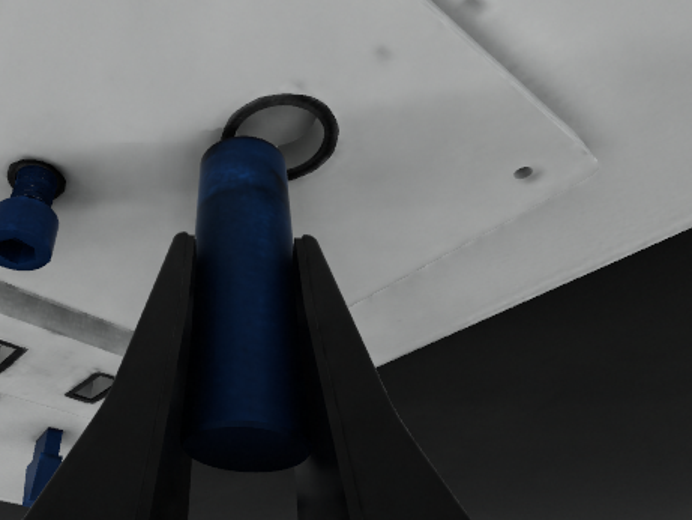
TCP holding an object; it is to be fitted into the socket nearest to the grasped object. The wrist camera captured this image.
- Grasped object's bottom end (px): (242, 166)
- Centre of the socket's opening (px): (278, 141)
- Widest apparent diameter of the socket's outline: 92 px
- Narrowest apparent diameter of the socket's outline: 67 px
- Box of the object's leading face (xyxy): [200, 134, 286, 196]
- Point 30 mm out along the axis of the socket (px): (301, 274)
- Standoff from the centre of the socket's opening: 4.5 mm
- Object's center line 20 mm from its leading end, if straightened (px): (250, 253)
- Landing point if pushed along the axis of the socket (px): (241, 150)

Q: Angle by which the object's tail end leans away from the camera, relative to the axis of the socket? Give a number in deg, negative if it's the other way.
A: -1

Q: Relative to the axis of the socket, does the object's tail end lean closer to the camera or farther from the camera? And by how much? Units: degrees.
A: 1 degree closer
